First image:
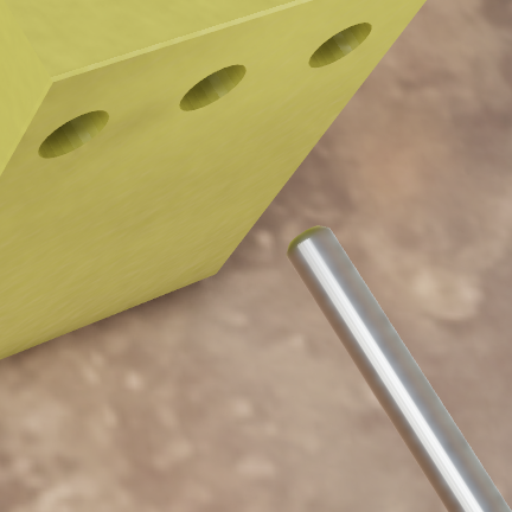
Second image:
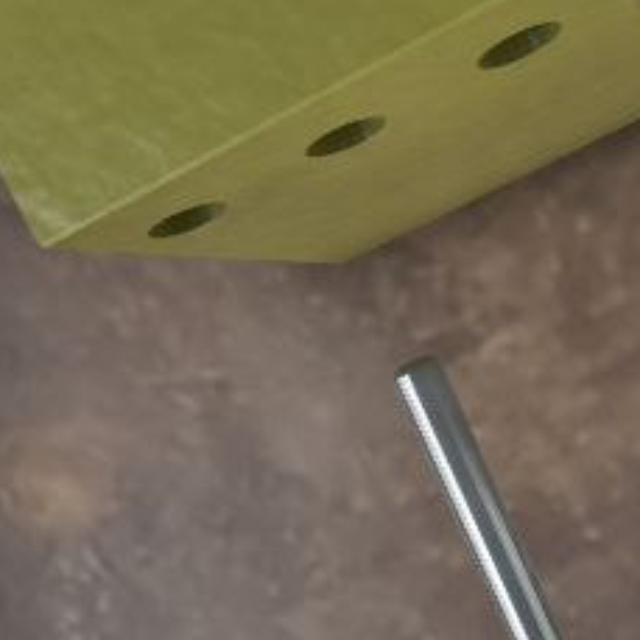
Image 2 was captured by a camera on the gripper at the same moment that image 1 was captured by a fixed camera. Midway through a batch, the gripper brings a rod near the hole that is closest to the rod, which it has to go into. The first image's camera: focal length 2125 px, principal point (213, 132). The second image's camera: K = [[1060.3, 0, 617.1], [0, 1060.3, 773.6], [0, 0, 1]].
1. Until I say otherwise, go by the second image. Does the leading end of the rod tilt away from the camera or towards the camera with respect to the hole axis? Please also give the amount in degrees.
0°
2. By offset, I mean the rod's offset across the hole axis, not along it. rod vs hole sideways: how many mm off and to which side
3.8 mm, left
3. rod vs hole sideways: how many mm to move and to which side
3.8 mm, right
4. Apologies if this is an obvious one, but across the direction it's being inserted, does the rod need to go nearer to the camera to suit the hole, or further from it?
further
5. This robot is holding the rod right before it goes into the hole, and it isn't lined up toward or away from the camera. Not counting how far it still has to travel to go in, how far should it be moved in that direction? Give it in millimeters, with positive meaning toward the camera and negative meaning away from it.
-2.5 mm
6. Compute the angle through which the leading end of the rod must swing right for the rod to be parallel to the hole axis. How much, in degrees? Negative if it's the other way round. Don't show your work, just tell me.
1
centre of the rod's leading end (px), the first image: (304, 236)
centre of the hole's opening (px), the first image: (212, 88)
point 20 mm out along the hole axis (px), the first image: (281, 197)
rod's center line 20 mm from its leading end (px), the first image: (379, 353)
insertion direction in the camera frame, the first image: [-0.50, -0.81, 0.31]
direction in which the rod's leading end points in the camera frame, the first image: [-0.51, -0.81, 0.30]
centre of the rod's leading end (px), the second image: (412, 361)
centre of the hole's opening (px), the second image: (346, 137)
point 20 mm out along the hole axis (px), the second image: (413, 293)
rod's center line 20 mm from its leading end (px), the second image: (474, 499)
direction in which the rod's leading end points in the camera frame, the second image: [-0.38, -0.86, -0.35]
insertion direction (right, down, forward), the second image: [-0.37, -0.86, -0.35]
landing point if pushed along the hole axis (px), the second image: (316, 144)
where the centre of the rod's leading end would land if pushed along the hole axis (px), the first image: (205, 80)
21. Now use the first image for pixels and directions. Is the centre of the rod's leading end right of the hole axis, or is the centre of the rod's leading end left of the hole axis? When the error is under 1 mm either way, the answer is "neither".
neither
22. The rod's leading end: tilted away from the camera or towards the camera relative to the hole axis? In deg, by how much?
1° towards
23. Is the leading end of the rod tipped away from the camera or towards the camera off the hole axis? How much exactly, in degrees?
1° towards
